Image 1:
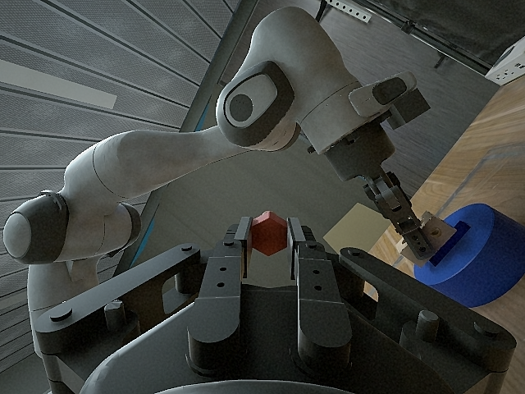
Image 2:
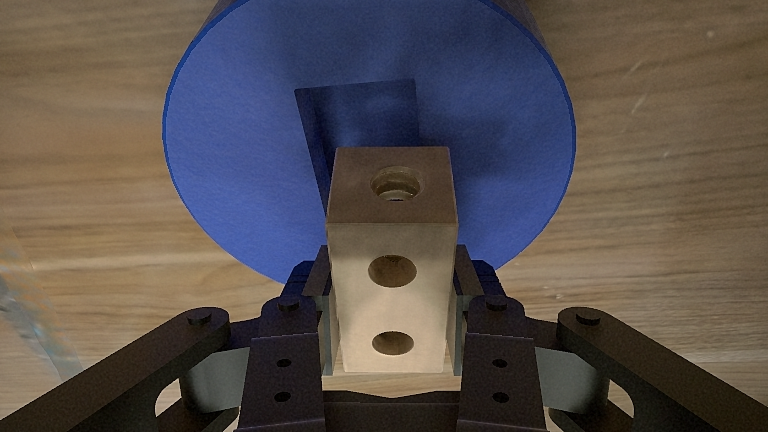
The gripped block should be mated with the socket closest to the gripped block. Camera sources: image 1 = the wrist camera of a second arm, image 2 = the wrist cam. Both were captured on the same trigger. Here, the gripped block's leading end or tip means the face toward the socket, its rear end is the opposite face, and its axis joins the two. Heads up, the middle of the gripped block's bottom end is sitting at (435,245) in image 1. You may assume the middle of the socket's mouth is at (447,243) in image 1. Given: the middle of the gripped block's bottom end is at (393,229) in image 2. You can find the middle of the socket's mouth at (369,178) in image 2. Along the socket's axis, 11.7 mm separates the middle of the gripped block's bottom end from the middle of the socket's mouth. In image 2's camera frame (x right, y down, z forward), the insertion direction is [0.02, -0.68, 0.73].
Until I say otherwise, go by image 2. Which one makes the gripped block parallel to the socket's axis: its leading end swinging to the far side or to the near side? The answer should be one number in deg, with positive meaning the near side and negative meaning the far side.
0
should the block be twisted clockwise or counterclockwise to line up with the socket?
counterclockwise
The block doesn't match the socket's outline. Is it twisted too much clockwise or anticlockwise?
clockwise
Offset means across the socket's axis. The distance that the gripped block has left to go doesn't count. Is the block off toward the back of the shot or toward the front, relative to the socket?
Toward the back
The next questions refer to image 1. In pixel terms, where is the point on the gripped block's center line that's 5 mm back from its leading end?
(431,243)
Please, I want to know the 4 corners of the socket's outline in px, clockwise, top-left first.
(459,220), (472,225), (435,267), (426,258)
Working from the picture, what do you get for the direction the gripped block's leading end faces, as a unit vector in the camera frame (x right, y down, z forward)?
[0.81, 0.56, -0.20]
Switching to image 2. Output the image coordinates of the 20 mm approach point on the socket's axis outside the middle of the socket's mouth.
(366,223)
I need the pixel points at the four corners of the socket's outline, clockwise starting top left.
(293,89), (415,78), (428,247), (334,253)
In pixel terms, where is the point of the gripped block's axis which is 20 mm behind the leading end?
(392,280)
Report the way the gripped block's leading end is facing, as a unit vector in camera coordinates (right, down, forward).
[0.02, -0.68, 0.74]
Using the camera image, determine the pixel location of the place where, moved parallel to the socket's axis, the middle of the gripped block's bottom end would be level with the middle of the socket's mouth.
(393,203)
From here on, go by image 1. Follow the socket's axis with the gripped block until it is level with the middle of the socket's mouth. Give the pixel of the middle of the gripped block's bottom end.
(443,251)
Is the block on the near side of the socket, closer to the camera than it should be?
Yes
